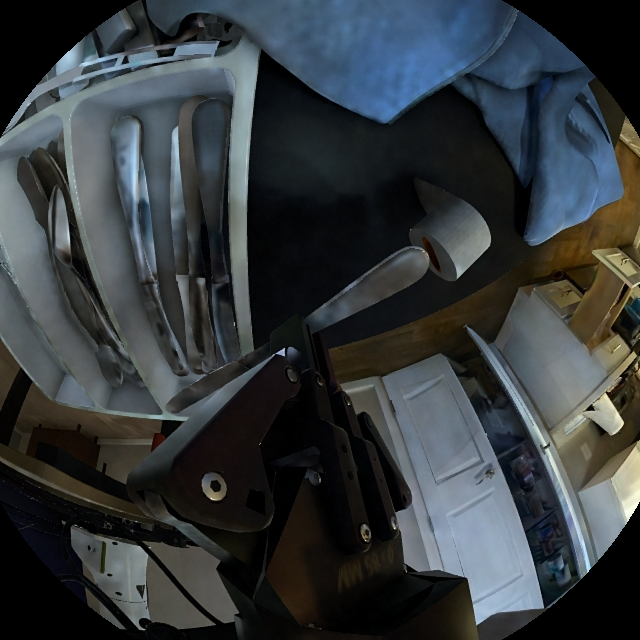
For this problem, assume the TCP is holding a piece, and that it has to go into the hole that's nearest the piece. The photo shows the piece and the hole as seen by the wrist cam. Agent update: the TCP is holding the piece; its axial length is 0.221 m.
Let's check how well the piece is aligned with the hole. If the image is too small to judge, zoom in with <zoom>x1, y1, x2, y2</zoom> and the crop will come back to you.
<zoom>260, 190, 470, 400</zoom>
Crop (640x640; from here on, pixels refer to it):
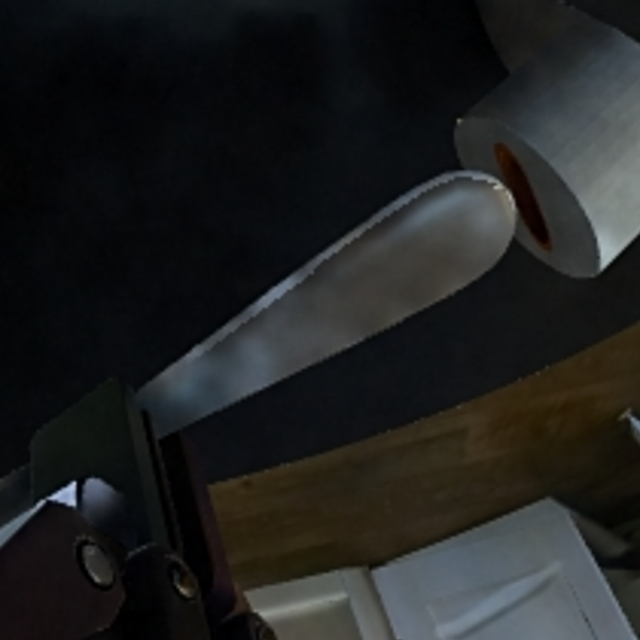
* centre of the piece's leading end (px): [511, 197]
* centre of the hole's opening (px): [525, 199]
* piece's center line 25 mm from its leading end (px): [376, 278]
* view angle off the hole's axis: 67.6 deg
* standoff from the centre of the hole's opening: 8.8 mm
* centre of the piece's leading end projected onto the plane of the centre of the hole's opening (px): [548, 163]
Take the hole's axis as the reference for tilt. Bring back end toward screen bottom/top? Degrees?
Toward screen bottom, 10.7°
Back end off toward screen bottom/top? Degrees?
Toward screen top, 10.7°
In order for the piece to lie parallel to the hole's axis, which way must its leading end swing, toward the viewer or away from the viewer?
away
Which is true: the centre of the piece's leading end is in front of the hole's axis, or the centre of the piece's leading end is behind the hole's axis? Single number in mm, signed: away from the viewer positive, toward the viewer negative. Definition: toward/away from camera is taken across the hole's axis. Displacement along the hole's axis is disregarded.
-17.7
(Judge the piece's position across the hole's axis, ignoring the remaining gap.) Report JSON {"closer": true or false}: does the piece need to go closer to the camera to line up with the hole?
{"closer": false}
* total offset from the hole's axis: 17.8 mm
